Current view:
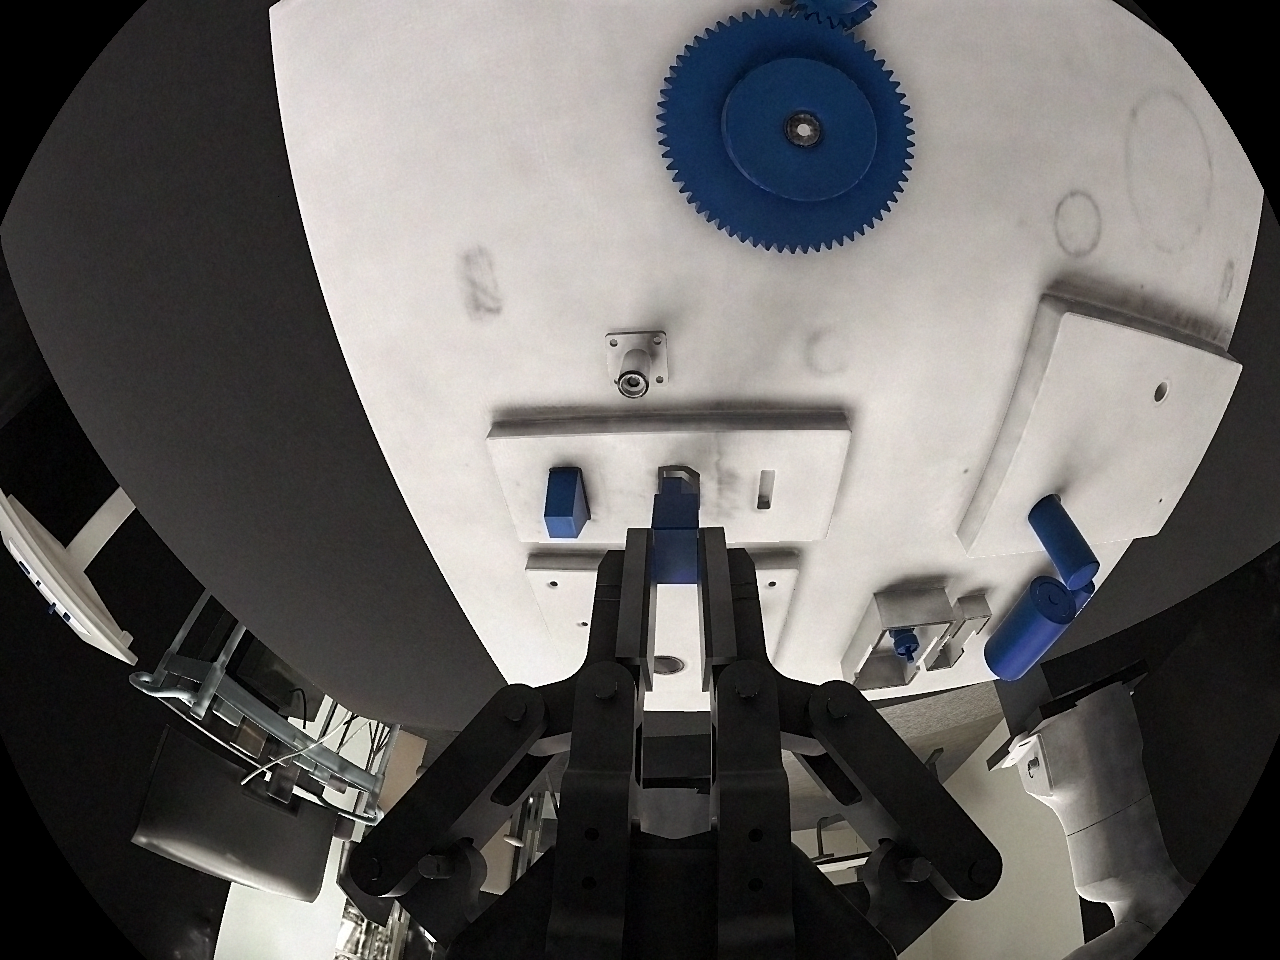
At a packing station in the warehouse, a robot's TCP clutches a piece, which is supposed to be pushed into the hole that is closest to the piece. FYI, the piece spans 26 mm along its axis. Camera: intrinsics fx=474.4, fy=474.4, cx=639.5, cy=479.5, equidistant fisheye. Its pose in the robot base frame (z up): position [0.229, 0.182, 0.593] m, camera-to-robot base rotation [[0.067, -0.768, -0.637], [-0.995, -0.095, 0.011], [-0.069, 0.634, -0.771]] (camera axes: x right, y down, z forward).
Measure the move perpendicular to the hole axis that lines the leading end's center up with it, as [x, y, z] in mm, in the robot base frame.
[-5.4, -0.9, 0.0]
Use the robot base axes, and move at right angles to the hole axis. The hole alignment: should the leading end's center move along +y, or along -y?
-y
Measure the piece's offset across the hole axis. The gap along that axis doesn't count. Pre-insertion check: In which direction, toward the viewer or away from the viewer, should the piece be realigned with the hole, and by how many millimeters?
Away from the viewer, 5.4 mm
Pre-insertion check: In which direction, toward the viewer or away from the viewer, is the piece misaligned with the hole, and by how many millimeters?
Toward the viewer, 5.4 mm
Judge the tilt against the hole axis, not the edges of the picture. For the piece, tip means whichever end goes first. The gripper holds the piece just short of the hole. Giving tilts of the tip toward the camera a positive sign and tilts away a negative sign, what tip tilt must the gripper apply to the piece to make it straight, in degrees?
+5°
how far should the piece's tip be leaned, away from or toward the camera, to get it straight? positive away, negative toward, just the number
-5°
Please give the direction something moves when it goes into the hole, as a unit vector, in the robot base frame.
[0.00, 0.00, -1.00]
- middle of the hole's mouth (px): (679, 492)
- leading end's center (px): (678, 500)
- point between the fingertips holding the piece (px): (676, 569)
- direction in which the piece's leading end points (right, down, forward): [0.09, -0.56, 0.82]
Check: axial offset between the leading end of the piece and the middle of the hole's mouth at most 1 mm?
no
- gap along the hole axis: 9.9 mm
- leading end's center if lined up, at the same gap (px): (679, 513)
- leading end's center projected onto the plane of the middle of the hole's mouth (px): (678, 480)
